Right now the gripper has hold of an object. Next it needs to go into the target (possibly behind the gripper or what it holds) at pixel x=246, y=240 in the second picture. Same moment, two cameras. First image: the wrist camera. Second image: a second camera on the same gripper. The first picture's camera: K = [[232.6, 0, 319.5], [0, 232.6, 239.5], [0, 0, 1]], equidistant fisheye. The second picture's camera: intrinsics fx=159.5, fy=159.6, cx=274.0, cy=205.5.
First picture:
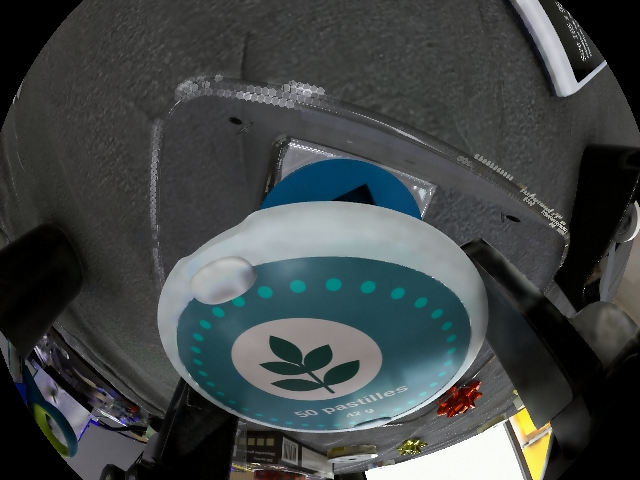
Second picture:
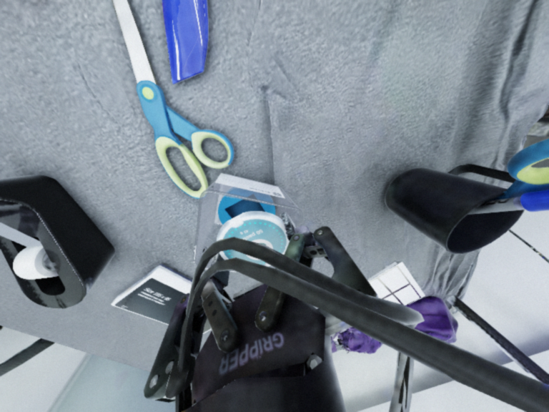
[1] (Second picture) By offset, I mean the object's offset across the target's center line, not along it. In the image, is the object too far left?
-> No

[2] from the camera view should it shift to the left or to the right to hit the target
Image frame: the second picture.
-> to the left

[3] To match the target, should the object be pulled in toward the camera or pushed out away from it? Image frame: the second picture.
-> Pulled in

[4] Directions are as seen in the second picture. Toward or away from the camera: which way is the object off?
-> Away from the camera
